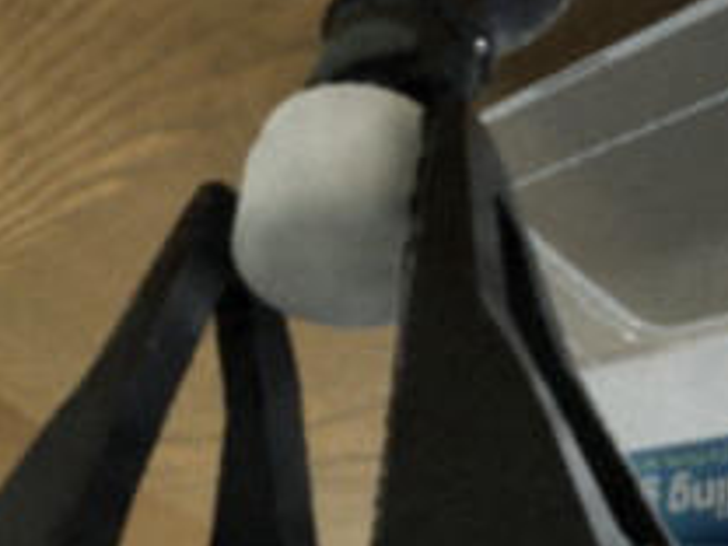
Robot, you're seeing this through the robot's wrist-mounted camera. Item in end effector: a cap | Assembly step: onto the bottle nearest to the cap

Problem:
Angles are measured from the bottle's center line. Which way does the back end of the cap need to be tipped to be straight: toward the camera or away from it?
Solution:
The back end needs to be tipped away from the camera.
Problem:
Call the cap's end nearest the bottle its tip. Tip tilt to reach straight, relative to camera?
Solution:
10° toward the camera.
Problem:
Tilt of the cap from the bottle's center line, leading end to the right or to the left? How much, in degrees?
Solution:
10° left
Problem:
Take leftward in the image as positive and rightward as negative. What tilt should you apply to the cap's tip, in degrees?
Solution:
-10°
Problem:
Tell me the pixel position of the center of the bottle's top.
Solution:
(377, 116)
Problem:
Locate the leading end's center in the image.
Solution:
(356, 158)
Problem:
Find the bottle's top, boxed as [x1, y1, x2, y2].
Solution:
[304, 58, 454, 169]
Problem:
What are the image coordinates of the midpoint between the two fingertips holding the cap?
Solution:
(344, 162)
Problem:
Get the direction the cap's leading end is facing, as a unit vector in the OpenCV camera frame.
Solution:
[0.14, -0.71, 0.69]
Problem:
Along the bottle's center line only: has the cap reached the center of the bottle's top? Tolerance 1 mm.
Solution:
no
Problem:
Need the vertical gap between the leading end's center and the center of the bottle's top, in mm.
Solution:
8.2
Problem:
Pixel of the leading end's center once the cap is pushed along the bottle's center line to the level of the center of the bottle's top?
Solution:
(373, 118)
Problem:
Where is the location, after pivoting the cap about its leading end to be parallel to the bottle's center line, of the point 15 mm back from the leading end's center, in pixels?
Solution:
(322, 238)
